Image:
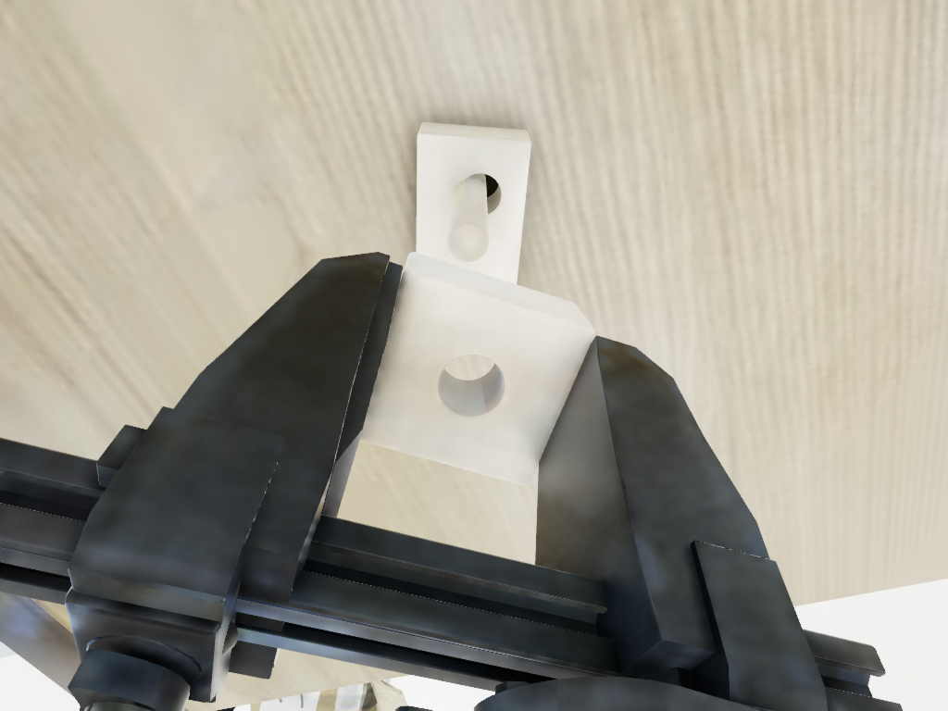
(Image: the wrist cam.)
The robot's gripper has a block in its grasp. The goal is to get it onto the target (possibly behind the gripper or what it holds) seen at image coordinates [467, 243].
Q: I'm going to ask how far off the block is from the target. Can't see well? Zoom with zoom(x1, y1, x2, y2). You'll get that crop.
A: zoom(280, 160, 620, 500)
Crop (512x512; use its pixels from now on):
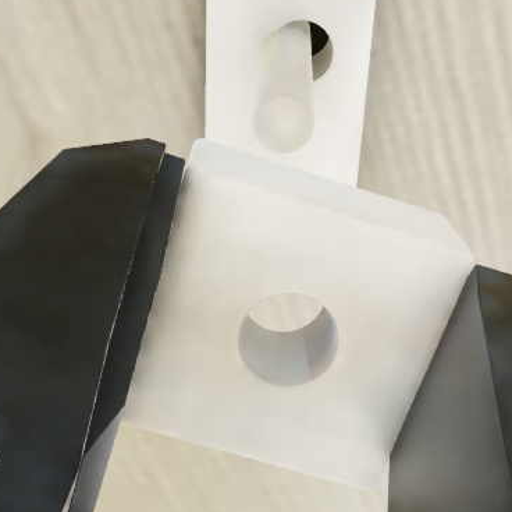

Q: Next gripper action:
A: Swing the block's tail end 3 degrees left and 12 degrees farther from the camera, pivoting on its leading end. Shift the block 0.8 mm left and 7.1 mm closer to the camera. Then push it straight on.

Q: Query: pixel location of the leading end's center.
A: [284, 291]

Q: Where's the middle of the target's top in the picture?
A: [283, 125]

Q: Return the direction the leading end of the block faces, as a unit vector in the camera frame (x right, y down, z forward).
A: [-0.05, -0.35, 0.94]

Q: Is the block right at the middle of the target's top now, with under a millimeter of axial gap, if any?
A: no

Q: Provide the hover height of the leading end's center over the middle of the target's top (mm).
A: 34.0

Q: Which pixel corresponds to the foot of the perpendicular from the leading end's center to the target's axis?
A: [278, 238]

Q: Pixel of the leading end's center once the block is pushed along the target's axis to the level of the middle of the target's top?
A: [287, 170]

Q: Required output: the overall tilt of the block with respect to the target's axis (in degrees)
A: 13
